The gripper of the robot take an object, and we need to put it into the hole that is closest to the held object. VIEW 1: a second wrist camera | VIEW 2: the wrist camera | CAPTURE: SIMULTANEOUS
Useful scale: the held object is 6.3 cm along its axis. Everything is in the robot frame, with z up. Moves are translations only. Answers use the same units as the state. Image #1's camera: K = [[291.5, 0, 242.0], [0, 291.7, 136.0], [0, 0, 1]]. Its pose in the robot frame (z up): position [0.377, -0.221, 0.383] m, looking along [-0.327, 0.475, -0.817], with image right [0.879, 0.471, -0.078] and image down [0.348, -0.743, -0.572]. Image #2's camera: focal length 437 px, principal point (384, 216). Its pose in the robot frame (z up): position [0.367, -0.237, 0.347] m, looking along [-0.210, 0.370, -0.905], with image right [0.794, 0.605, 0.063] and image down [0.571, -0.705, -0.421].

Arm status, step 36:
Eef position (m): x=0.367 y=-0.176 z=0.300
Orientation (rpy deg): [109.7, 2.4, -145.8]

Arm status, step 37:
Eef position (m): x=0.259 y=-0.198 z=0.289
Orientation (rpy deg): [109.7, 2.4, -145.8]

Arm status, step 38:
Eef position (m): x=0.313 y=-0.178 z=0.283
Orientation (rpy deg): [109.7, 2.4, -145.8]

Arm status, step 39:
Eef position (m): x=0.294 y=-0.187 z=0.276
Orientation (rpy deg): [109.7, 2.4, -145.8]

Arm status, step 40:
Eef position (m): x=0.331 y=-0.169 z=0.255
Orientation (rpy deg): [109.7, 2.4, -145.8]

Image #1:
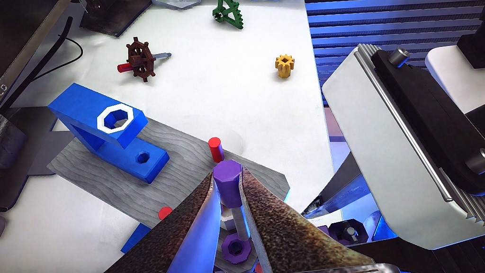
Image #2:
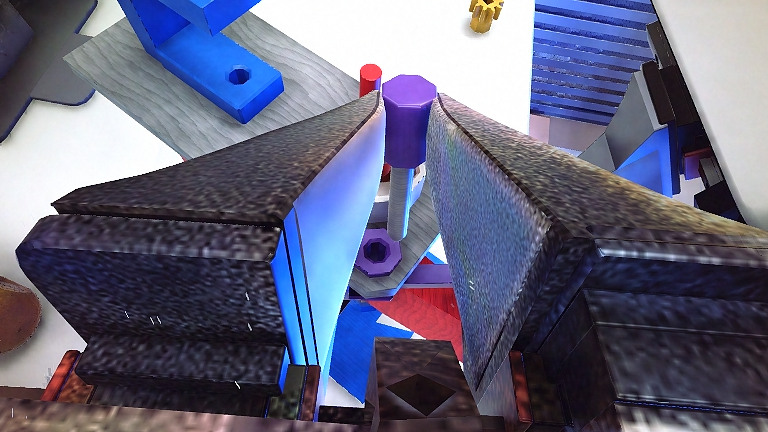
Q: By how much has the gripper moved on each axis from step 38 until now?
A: x=0.018 y=0.009 z=-0.028

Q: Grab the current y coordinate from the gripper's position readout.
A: -0.169

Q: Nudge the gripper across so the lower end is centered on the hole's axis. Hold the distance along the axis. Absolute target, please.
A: x=0.327 y=-0.175 z=0.255
